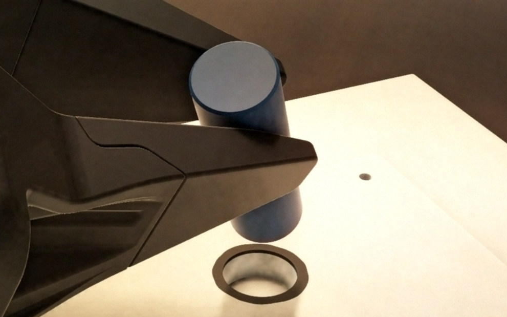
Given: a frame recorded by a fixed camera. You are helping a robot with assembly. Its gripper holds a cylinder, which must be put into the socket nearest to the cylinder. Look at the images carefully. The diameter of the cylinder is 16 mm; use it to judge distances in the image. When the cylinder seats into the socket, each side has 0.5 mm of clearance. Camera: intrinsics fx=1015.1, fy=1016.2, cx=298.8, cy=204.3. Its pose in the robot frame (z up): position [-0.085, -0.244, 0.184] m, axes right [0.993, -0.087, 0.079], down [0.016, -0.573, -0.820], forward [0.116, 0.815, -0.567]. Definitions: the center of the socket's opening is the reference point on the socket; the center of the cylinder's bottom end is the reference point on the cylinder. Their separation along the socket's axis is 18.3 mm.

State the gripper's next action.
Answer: Swing the cylinder's tail end 9° right and 27° away from the camera, pivoting on its leading end. Move the cylinder 1.5 mm away from the camera. Then slide it straight in.

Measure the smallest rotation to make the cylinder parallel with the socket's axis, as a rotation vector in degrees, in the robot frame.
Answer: [-25, 12, 0]

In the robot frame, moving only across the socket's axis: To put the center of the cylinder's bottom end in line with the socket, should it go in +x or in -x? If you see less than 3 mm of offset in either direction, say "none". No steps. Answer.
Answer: none

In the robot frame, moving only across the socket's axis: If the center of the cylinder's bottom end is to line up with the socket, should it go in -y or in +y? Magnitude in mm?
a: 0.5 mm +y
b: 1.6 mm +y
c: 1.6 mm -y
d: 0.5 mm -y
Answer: b

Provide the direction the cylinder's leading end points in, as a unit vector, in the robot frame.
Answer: [0.19, 0.43, -0.88]

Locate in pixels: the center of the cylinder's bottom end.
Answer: (265, 210)

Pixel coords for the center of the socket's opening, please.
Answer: (260, 272)

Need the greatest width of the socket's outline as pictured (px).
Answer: 75

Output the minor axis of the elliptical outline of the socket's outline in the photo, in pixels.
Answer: 46

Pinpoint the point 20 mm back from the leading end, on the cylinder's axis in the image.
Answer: (254, 162)

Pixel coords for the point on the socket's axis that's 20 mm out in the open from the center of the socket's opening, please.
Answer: (265, 200)

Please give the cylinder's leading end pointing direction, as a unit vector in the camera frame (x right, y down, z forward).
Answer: [0.09, 0.48, 0.87]

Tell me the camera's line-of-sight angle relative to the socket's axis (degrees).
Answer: 51

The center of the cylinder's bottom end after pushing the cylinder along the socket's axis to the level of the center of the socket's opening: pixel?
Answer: (260, 276)

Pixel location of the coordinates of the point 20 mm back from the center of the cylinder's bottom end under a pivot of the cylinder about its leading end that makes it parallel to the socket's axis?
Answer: (271, 131)

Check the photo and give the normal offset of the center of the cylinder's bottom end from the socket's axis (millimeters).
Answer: 1.6
